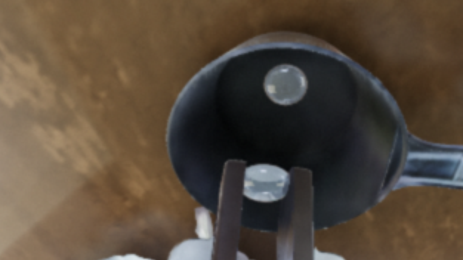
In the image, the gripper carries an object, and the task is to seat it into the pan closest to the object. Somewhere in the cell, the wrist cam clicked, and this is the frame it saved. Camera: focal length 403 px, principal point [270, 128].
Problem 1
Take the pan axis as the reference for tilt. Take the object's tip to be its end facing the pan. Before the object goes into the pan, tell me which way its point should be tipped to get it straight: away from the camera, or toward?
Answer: Away

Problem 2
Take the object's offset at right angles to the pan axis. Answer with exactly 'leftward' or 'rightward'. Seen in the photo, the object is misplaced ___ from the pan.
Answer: leftward
